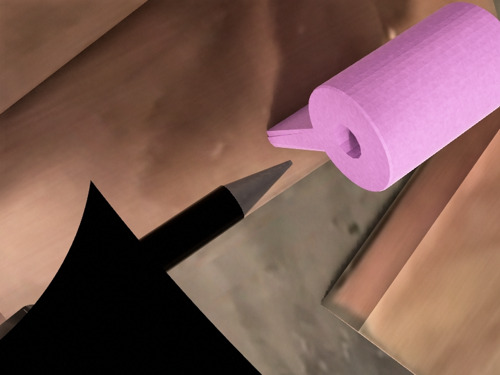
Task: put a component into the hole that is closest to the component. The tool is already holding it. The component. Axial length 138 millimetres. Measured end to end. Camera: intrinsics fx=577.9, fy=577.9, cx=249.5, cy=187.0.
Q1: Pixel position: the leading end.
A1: (291, 162)

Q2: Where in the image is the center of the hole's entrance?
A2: (346, 141)

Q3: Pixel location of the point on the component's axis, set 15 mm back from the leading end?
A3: (228, 204)

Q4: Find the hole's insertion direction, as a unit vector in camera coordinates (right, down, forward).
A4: [0.80, -0.54, 0.26]

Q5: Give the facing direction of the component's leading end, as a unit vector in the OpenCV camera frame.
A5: [0.80, -0.54, 0.25]

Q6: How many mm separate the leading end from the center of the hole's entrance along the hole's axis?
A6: 17.0 mm

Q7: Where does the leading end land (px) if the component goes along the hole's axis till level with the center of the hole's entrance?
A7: (357, 117)

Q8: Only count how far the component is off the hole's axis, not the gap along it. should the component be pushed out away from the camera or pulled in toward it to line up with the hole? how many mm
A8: pushed out away from the camera, 10.0 mm

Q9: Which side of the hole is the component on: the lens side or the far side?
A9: the lens side
